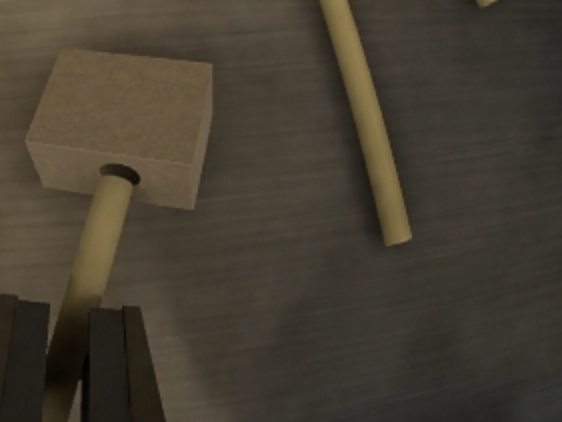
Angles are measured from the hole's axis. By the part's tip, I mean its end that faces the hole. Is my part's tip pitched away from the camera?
No.

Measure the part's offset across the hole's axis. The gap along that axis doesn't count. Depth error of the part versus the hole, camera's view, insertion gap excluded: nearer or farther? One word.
farther
